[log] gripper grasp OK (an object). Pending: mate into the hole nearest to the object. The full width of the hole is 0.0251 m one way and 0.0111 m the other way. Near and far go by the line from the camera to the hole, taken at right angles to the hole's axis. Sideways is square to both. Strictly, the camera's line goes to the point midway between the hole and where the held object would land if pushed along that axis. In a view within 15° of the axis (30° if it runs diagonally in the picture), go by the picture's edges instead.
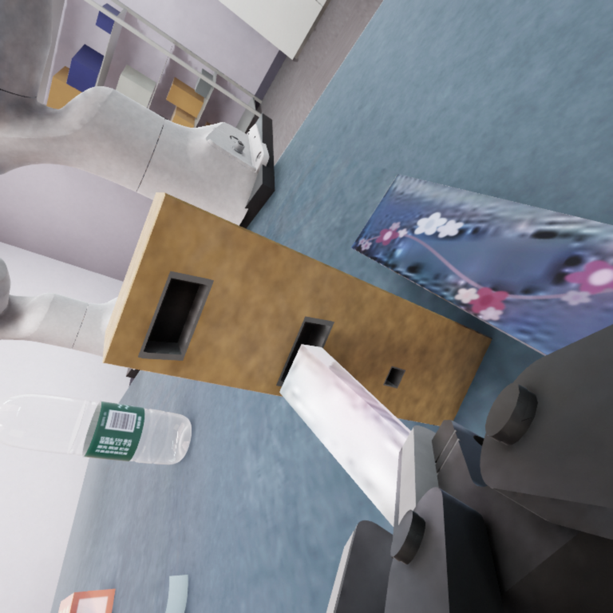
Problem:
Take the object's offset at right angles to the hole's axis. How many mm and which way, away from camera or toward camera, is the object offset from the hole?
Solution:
1 mm toward the camera.
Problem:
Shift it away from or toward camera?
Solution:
Away
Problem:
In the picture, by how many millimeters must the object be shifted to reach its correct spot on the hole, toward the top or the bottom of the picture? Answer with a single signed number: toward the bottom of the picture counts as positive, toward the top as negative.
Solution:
-6 mm
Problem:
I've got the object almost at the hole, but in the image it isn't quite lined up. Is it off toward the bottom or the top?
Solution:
bottom
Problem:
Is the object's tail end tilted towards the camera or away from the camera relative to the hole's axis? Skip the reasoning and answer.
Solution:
Away
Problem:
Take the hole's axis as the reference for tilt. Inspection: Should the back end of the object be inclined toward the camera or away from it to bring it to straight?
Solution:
The back end should be inclined 8.5° toward the camera.
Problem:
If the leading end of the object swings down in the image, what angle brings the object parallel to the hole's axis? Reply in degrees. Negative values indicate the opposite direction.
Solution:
1.8
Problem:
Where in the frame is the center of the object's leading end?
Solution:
(298, 368)
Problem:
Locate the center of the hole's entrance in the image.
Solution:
(305, 353)
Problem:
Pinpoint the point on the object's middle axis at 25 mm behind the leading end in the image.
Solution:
(337, 410)
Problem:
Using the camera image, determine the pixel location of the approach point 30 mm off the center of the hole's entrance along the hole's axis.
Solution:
(349, 391)
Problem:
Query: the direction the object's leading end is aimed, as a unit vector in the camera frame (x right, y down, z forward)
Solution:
[-0.50, -0.39, 0.77]
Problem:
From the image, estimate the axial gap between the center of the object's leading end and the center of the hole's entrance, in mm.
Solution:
4
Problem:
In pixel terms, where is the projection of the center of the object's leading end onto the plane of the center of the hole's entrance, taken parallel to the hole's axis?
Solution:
(293, 363)
